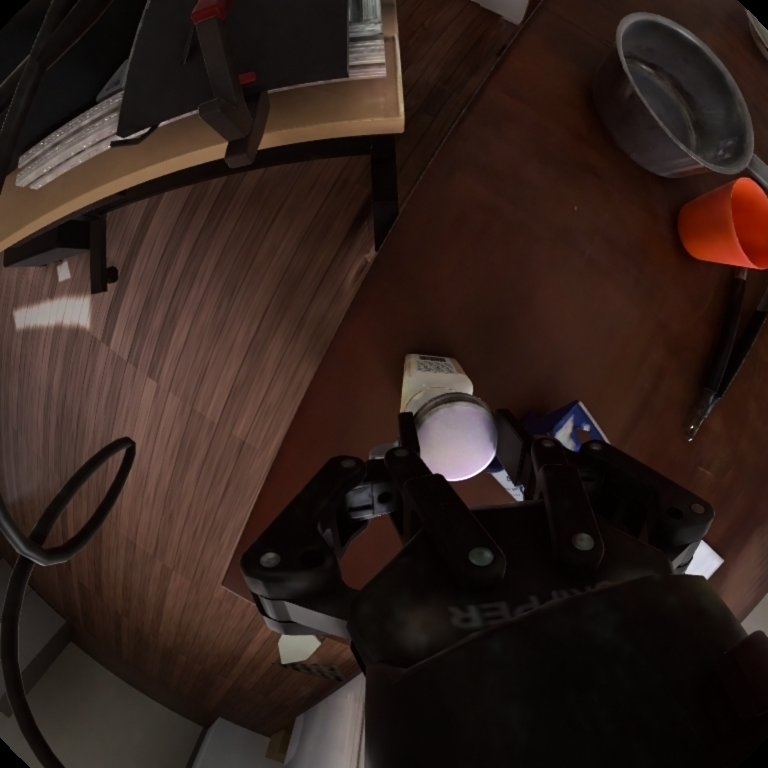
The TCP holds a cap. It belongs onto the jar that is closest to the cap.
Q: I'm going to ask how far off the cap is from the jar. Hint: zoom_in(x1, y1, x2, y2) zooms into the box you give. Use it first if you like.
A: zoom_in(370, 350, 520, 500)
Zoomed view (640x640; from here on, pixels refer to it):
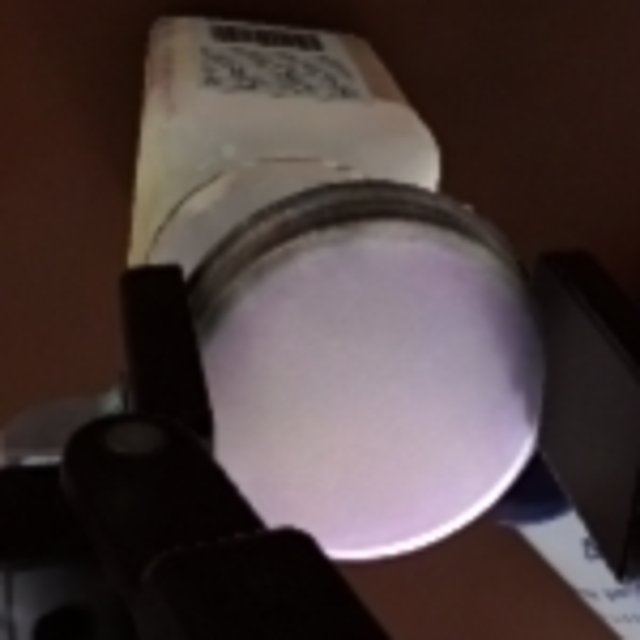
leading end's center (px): (352, 358)
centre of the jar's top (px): (292, 326)
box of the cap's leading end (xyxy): [159, 178, 538, 519]
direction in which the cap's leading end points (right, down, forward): [-0.01, -0.33, 0.94]
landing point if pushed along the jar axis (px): (337, 308)
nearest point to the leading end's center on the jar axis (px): (304, 377)
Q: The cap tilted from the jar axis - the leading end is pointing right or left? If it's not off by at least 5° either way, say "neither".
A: neither
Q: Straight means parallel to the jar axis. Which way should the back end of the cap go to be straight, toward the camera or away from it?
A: Toward the camera, by 6°.
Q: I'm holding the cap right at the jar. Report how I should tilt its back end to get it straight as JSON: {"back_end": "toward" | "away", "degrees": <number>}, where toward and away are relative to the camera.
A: {"back_end": "toward", "degrees": 6}
